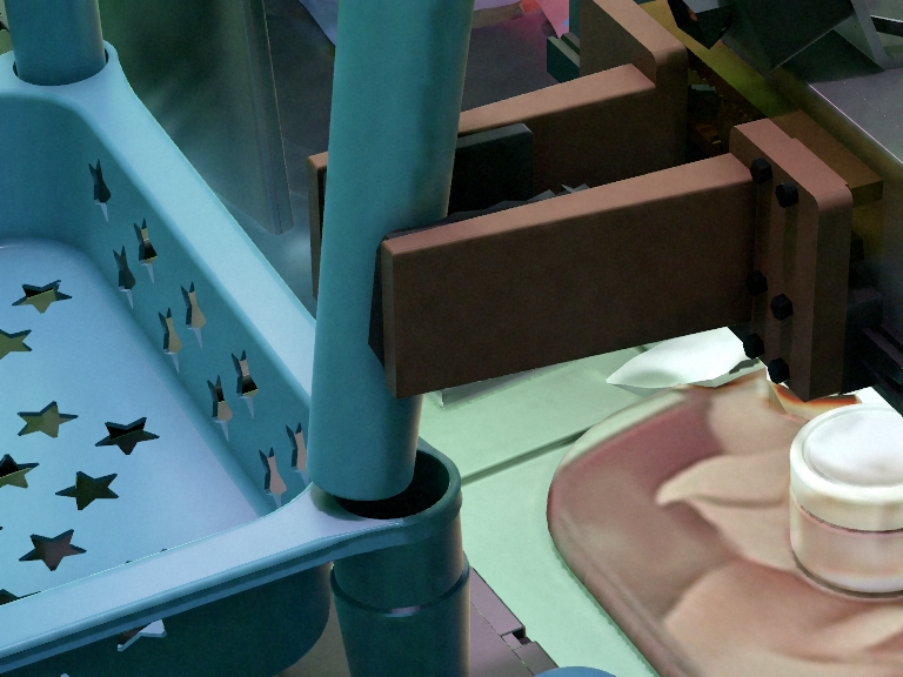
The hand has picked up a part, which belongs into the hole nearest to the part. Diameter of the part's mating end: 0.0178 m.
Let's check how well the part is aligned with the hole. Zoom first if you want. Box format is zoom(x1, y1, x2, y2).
zoom(110, 130, 600, 620)
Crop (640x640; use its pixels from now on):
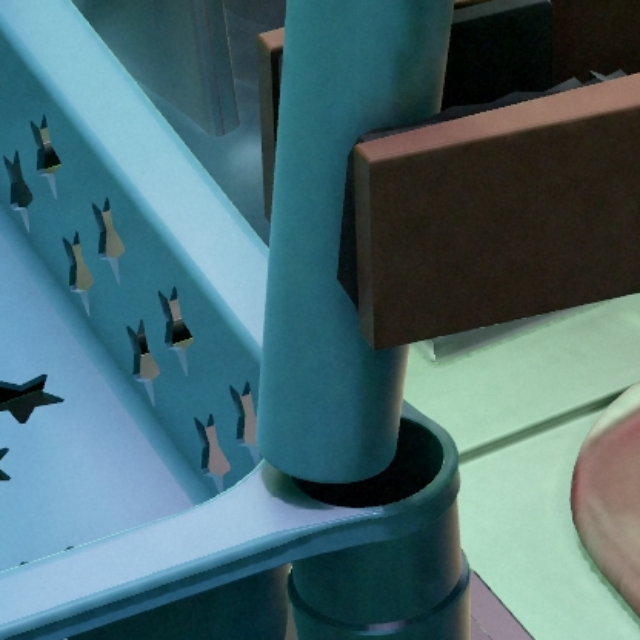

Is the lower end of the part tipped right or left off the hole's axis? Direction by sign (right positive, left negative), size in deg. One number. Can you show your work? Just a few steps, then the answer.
Lower end at [325, 451]
50 mm back along its center line: [360, 98]
If it were straight, that would be at [287, 114]
The difference has a component of 74.5 px right
At about 8.42 px/mm, that's 74.5 / 8.42 = 8.8 mm
Its back end leans asin(8.8 / 50) = 10° that way, so its lower end points left
Answer: -10

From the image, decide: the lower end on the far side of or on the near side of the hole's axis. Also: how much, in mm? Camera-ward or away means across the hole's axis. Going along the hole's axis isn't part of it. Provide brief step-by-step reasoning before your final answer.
Lower end at [325, 451], hole at [366, 459]
Gap along the axis ≈ 2.7 mm
Pushed straight in, it lands at [326, 468]
Its miss has a component of 5.1 px to the near side
Scale that way ≈ 4.74 px/mm
Offset = 5.1 / 4.74 = 1.1 mm
Answer: near side, 1.1 mm

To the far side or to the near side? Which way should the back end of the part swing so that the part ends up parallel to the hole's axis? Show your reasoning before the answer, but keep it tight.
If it were straight, the part would be seen about 54° from end-on
It's seen about 58° from end-on
Its back end leans 58 - 54 = 4° to the far side, so its lower end points to the near side
Answer: near side

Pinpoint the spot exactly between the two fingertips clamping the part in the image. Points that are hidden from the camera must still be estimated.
[322, 190]

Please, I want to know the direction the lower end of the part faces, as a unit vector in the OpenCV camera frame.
[-0.10, 0.87, 0.49]

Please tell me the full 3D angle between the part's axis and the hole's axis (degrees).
11 deg
